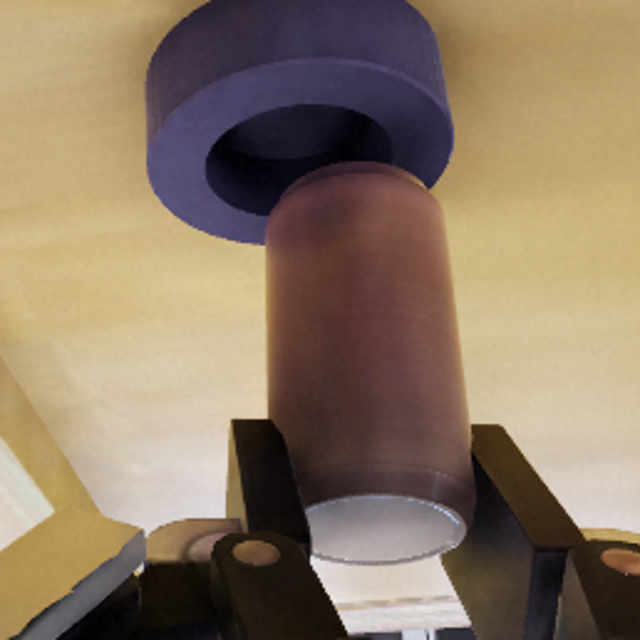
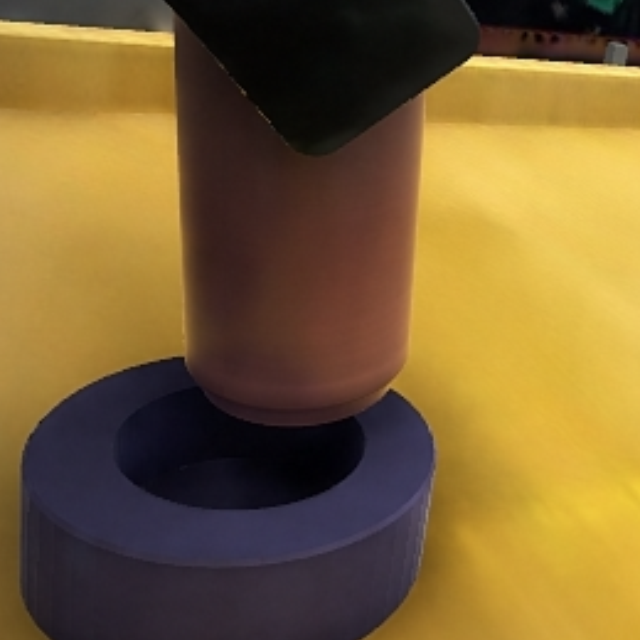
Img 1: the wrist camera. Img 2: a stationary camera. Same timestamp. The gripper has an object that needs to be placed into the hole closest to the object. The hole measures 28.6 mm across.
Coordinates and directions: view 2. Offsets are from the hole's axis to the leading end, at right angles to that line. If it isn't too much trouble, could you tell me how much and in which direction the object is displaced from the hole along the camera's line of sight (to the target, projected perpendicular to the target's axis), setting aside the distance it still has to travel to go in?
10 mm away from the camera
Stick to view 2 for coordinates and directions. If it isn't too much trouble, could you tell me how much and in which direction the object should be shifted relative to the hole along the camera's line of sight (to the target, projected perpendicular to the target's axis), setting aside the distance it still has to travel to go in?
10 mm toward the camera
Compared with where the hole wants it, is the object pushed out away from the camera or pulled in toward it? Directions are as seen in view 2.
Pushed out
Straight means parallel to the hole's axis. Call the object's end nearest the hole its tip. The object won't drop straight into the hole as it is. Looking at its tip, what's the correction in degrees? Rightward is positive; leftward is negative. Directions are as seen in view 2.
-4.0°
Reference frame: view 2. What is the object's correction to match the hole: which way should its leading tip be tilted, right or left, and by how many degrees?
Left, 4.0 degrees
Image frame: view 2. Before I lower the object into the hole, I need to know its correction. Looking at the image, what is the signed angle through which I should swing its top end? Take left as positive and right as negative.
-4.0°
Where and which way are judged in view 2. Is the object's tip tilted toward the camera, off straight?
No.
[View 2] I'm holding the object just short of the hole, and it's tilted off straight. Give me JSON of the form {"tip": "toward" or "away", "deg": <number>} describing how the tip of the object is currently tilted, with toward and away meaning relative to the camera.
{"tip": "away", "deg": 4.0}
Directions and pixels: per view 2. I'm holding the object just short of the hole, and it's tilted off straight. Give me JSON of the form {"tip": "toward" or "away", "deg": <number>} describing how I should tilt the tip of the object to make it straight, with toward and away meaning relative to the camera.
{"tip": "toward", "deg": 4.0}
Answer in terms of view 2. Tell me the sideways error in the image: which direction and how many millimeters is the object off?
Right, 6 mm
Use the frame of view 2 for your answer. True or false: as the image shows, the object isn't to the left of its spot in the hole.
True
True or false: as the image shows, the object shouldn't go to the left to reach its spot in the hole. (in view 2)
False
